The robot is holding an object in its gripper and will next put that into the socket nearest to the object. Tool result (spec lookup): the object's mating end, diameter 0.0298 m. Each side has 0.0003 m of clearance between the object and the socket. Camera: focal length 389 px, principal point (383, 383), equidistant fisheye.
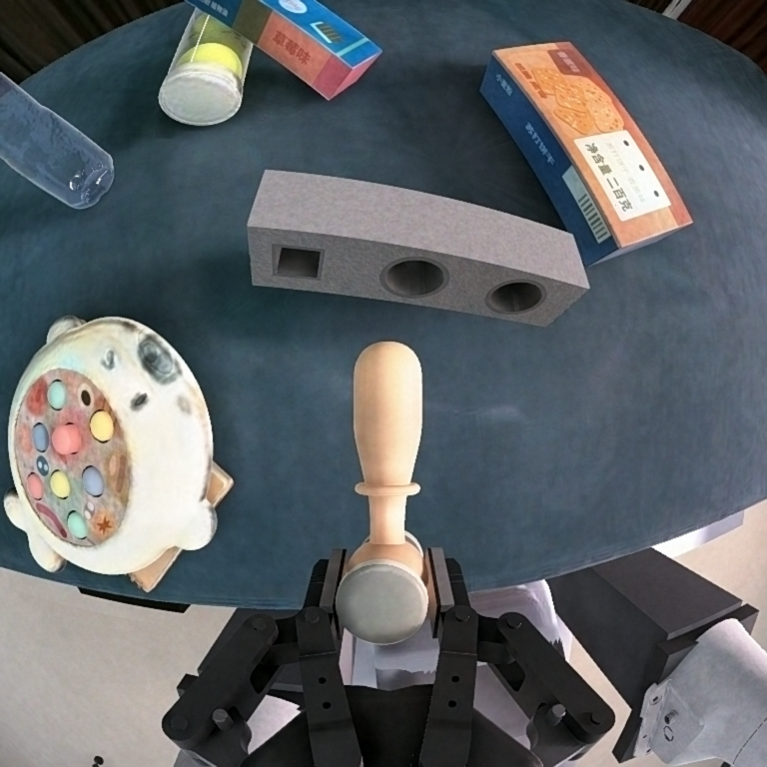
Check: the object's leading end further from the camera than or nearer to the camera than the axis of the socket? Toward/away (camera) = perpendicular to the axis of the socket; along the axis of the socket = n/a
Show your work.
Leading end at (387, 343), socket at (414, 278)
Gap along the axis ≈ 41.5 mm
Pushed straight in, it lands at (388, 270)
Its miss has a component of 8.2 px nearer to the camera
Scale that way ≈ 1.18 px/mm
Offset = 8.2 / 1.18 = 6.9 mm
Answer: Nearer
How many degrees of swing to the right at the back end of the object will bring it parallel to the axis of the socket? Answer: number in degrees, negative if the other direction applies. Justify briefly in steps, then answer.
Leading end at (387, 343)
50 mm back along its center line: (387, 455)
If it were straight, that would be at (386, 453)
The difference has a component of 0.0 px to the left
At about 2.38 px/mm, that's 0.0 / 2.38 = 0.0 mm
Its back end leans asin(0.0 / 50) = 0° that way
Answer: 0
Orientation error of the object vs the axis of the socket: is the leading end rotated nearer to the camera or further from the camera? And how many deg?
Nearer, 12 degrees
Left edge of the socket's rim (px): (385, 279)
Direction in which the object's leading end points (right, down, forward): [0.00, -0.98, 0.17]
